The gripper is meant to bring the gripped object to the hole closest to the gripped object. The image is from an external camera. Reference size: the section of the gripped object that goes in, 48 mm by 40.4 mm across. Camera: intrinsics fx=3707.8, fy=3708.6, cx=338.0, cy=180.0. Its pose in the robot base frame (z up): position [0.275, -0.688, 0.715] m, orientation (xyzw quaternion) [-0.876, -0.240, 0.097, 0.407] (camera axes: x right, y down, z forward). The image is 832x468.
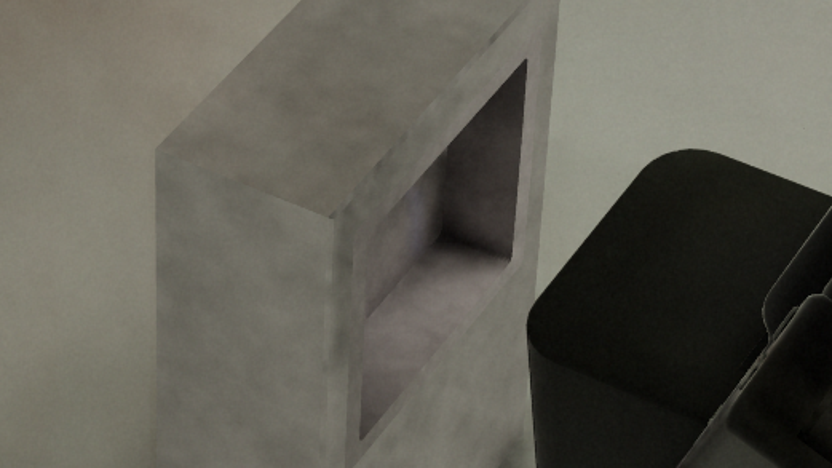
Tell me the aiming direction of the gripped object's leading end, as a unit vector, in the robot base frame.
[-1.00, 0.07, -0.06]
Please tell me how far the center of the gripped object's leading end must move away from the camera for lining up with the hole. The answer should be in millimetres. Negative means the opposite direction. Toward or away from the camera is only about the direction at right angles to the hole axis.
0.6
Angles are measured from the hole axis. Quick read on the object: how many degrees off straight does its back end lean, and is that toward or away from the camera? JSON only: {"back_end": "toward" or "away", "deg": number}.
{"back_end": "toward", "deg": 5}
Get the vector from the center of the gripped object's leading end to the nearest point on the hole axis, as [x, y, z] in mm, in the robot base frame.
[0.0, 2.0, 1.2]
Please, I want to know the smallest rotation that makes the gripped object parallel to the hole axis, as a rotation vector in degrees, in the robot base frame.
[0, 3, 4]
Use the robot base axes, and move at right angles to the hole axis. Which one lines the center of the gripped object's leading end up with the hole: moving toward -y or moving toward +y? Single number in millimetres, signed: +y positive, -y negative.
2.0
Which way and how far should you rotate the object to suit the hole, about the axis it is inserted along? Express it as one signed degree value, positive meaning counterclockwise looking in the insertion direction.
-7°
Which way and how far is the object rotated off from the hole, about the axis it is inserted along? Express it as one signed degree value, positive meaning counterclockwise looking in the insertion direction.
+7°
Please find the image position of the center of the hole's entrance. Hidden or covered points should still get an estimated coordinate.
[444, 248]
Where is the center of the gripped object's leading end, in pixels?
[593, 324]
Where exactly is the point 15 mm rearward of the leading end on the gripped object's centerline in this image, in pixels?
[681, 360]
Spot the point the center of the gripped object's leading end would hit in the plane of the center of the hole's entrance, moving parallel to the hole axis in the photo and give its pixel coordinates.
[437, 261]
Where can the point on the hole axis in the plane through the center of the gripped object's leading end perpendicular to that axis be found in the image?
[600, 310]
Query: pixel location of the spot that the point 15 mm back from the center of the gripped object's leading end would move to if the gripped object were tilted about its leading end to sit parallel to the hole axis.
[684, 360]
